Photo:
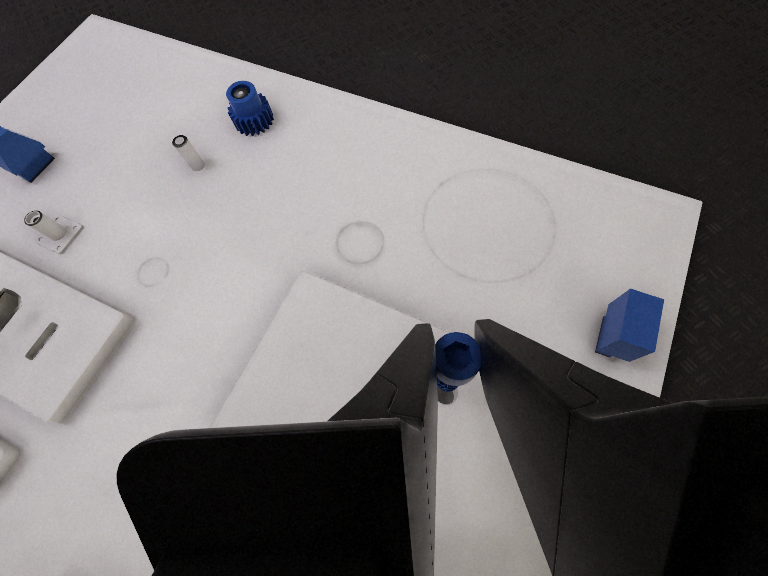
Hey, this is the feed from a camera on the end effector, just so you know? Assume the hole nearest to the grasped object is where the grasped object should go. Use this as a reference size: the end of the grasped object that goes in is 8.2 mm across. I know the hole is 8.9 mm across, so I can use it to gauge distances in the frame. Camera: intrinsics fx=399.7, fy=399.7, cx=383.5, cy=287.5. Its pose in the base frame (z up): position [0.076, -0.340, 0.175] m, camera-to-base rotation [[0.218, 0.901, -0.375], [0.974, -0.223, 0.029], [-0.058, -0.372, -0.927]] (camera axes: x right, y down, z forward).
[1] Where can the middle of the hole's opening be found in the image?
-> x=445, y=391
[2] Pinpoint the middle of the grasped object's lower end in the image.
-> x=447, y=378
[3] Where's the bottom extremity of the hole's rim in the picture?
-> x=446, y=404
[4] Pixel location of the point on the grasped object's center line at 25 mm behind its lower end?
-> x=456, y=358
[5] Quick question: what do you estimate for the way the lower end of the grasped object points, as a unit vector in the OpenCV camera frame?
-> [0.05, 0.42, 0.91]
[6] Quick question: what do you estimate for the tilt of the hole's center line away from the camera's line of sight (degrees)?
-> 9 deg
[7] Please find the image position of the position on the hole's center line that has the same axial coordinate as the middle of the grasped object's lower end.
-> x=452, y=381
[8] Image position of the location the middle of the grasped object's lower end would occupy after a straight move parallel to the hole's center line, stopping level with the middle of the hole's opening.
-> x=441, y=389
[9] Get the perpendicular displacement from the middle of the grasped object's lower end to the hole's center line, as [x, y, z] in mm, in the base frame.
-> [1.3, 1.3, 0.0]
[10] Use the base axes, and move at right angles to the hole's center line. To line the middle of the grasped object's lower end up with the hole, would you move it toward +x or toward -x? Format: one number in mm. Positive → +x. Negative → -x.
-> 1.3
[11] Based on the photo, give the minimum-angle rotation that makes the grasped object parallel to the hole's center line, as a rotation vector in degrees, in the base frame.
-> [1, 3, 0]
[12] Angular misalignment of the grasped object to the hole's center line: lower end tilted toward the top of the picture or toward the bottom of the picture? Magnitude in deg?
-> Down, 3 deg
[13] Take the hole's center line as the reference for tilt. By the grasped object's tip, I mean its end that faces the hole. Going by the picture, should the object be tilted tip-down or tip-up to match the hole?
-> tip-up
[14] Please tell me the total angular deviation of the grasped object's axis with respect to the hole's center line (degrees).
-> 3 deg
